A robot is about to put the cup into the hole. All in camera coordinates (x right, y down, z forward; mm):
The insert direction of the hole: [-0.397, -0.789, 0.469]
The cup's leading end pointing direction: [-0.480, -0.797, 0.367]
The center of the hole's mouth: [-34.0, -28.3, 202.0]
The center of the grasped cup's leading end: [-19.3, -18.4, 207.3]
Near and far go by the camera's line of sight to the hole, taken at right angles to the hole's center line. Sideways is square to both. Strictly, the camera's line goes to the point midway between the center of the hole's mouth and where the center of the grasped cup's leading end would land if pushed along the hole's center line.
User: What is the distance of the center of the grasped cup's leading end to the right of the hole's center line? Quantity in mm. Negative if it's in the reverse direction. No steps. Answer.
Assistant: 9.6
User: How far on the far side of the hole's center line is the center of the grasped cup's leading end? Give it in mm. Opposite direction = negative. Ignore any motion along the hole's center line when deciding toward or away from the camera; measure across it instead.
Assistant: 11.3
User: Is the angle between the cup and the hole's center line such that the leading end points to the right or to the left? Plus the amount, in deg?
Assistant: Left, 5°
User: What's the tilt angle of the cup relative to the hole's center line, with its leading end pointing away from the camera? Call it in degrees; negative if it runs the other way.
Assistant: -6
